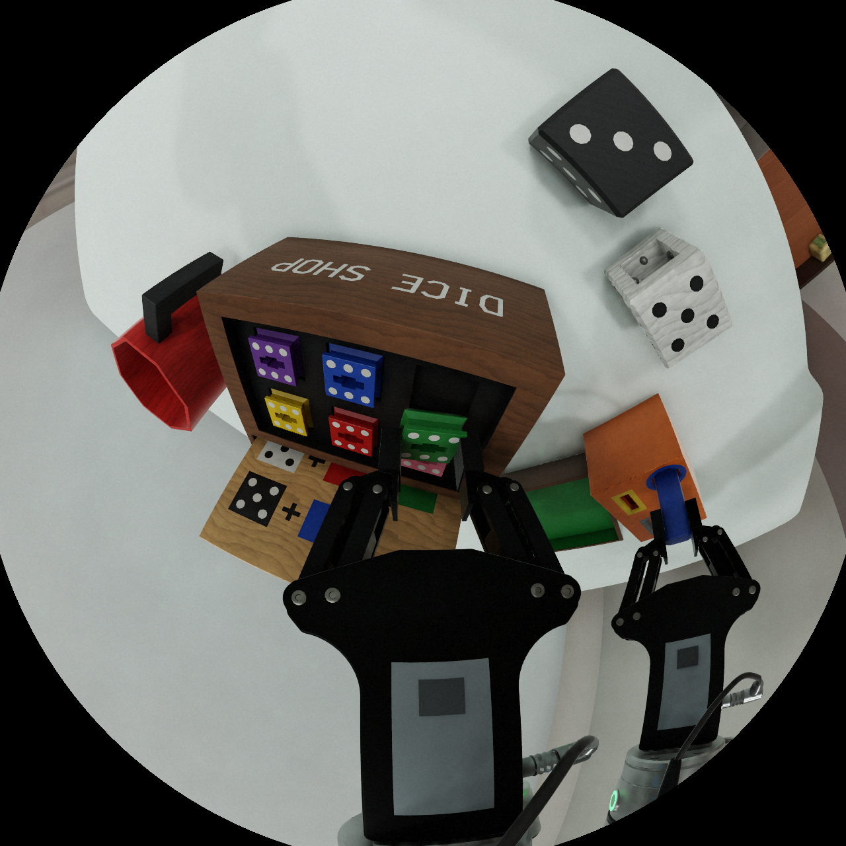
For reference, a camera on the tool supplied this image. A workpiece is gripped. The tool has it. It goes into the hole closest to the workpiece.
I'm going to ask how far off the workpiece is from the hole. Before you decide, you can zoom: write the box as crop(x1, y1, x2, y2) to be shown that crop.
crop(370, 330, 510, 470)
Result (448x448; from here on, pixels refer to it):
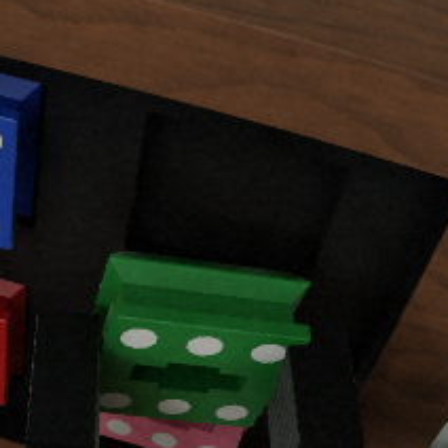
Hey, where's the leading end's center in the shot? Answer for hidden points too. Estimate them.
(187, 307)
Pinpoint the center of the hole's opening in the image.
(229, 212)
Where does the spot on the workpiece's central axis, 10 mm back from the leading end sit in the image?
(188, 371)
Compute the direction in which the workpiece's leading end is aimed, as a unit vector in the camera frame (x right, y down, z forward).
[0.00, -0.83, 0.56]
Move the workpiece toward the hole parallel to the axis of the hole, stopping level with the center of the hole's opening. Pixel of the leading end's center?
(207, 240)
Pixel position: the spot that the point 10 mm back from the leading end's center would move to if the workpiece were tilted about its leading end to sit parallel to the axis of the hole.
(171, 363)
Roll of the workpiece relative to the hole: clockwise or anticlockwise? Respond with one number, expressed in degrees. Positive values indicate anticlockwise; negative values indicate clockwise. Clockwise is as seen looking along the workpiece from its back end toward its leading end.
-4.9
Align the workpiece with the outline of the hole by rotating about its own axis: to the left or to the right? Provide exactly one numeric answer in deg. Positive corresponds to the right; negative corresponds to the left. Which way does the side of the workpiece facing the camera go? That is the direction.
-4.9
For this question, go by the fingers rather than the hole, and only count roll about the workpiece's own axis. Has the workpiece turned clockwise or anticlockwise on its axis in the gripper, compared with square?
Clockwise
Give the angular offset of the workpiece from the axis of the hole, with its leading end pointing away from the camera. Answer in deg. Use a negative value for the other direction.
-6.2
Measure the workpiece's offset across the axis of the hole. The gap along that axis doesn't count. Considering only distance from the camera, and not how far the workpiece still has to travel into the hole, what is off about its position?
It is too far from the camera
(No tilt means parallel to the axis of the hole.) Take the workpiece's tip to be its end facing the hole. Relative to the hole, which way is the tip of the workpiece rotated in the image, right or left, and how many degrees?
Left, 14.2 degrees
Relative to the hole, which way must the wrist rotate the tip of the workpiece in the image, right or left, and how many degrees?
Right, 14.2 degrees
